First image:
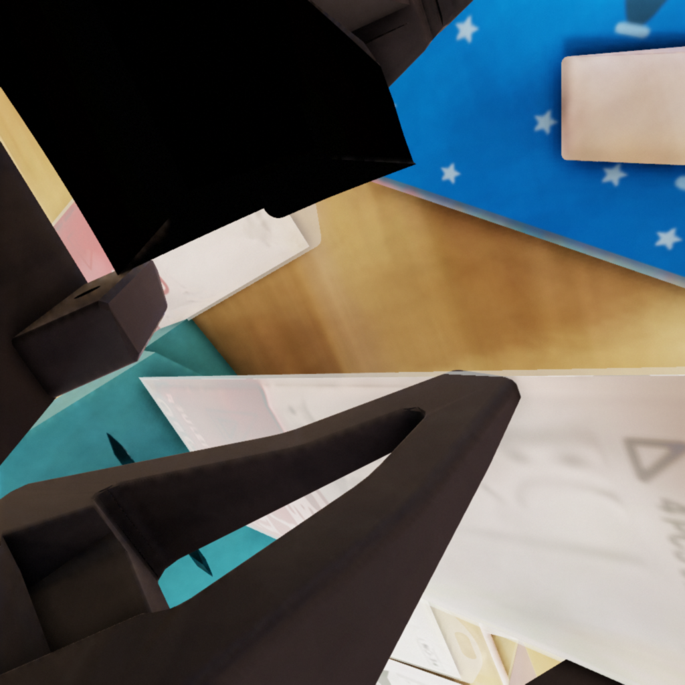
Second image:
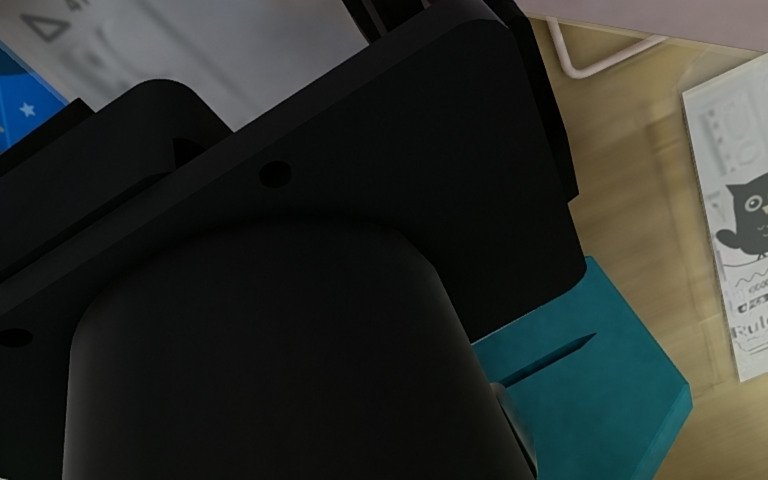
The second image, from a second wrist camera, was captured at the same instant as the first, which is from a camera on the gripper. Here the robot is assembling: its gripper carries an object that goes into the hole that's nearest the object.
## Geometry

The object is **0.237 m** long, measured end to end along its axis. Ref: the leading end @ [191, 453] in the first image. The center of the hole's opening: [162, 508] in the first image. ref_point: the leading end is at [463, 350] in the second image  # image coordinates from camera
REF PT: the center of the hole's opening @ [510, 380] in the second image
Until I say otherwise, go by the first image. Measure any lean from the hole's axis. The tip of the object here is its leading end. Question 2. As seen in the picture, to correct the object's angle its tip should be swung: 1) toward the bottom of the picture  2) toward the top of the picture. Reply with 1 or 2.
2
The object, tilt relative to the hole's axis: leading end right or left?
Left
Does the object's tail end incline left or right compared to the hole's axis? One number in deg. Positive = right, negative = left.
7
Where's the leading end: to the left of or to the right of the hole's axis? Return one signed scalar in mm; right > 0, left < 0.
12.6
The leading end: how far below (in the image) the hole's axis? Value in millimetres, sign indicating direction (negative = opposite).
-23.3
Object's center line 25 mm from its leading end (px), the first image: [214, 459]
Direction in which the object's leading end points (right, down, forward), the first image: [-0.62, 0.06, 0.78]
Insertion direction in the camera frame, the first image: [-0.52, -0.02, 0.85]
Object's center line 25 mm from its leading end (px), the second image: [440, 323]
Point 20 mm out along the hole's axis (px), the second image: [496, 364]
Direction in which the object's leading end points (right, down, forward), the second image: [0.50, 0.60, 0.63]
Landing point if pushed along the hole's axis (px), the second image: [464, 351]
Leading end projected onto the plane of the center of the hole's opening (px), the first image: [190, 453]
